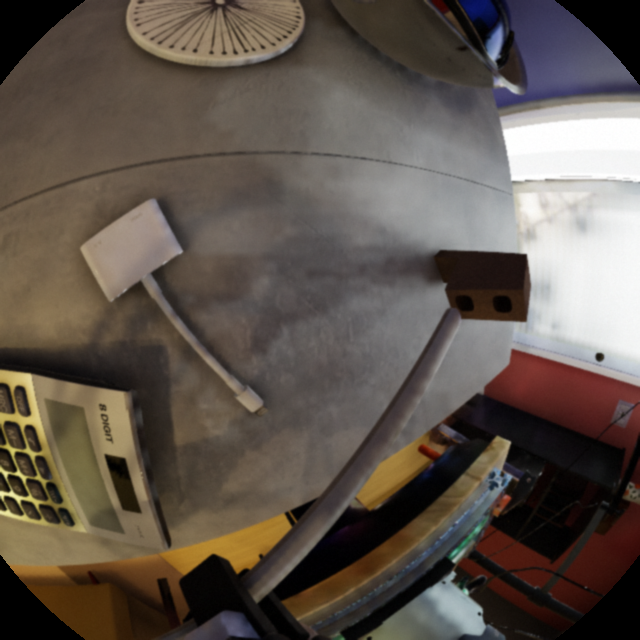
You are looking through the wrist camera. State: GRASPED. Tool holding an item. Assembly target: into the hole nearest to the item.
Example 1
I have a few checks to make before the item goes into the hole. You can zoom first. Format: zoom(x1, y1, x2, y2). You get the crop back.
zoom(390, 280, 500, 390)
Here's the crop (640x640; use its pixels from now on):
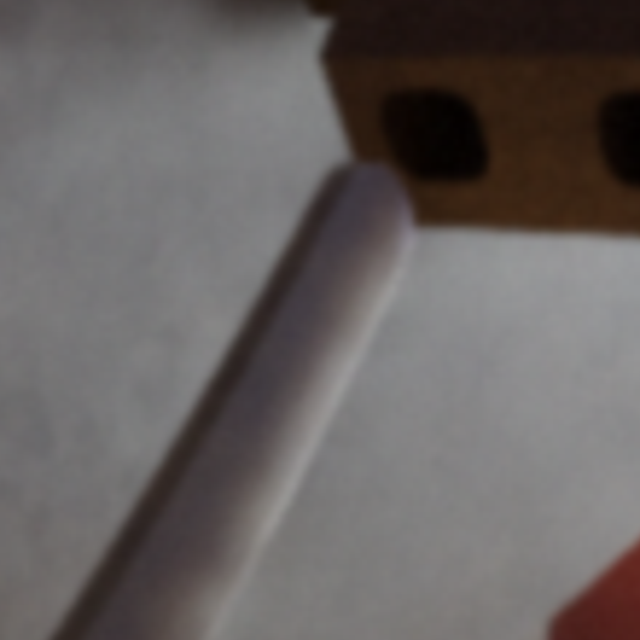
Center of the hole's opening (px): (434, 136)
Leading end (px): (372, 204)
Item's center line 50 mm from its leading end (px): (147, 589)
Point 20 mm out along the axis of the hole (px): (380, 276)
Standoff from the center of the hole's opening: 15.6 mm
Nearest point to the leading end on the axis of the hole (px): (393, 244)
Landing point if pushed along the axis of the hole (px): (415, 97)

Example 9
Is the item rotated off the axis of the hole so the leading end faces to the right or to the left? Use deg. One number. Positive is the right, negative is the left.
+4

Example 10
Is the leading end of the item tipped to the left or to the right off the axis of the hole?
Right

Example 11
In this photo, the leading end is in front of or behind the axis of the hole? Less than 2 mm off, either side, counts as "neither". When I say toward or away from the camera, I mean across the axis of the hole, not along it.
In front

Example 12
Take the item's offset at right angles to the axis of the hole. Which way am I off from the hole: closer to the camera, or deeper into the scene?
Closer to the camera.

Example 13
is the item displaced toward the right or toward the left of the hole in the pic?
toward the left

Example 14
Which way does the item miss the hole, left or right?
left

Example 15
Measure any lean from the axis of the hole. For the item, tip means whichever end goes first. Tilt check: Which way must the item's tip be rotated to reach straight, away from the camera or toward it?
The tip must be rotated 7° toward the camera.

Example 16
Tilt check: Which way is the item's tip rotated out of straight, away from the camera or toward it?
The tip is rotated 7° away from the camera.
